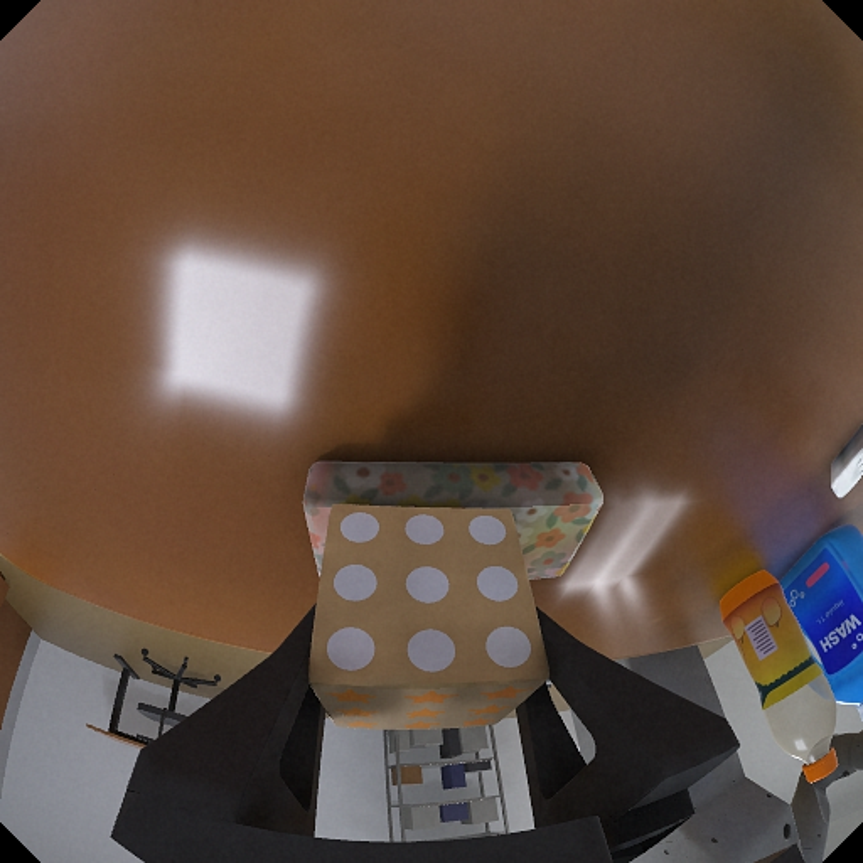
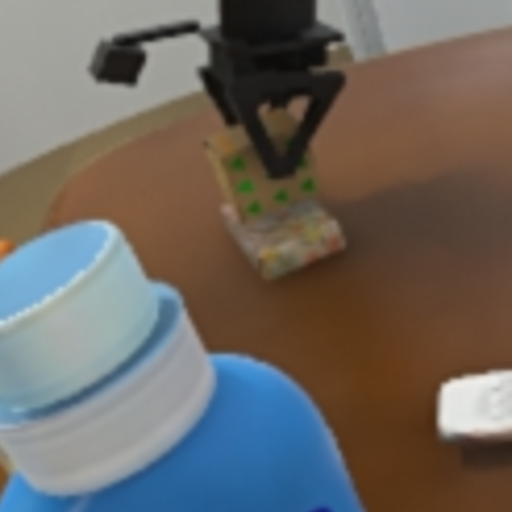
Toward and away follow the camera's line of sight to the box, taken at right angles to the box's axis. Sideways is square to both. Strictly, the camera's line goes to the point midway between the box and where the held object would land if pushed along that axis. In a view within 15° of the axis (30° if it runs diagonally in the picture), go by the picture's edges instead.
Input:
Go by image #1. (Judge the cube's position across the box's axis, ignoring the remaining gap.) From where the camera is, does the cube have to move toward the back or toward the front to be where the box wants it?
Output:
back
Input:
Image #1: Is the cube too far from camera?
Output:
No
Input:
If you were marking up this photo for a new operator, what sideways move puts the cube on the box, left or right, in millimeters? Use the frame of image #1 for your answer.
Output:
Right, 14.1 mm
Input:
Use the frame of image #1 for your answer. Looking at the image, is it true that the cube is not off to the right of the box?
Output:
Yes
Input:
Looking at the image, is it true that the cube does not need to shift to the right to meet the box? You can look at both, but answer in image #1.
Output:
No
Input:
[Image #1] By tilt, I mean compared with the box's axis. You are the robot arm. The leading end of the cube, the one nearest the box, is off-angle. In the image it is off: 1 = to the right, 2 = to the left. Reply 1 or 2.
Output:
1
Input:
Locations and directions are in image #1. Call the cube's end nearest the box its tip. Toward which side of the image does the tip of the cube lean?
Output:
Right
